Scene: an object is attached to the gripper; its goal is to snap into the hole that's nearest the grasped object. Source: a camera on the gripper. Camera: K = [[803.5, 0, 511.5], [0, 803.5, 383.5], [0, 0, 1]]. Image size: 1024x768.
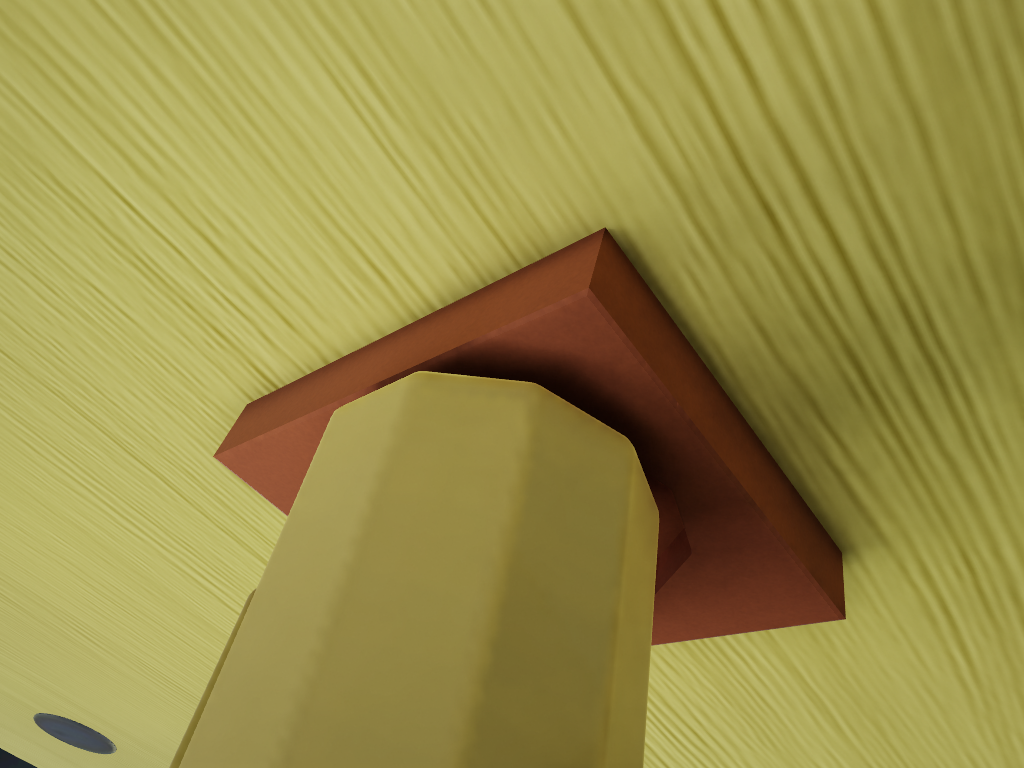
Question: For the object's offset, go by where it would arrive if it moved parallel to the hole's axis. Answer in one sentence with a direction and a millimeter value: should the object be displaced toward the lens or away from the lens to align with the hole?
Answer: It should be displaced 24.7 mm away from the lens.

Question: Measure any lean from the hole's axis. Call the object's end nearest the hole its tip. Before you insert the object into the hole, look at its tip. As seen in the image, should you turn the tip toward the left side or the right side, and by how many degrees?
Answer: The right side, 4 degrees

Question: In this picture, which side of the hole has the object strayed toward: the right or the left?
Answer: It has strayed toward the left.

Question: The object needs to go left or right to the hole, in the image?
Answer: Right
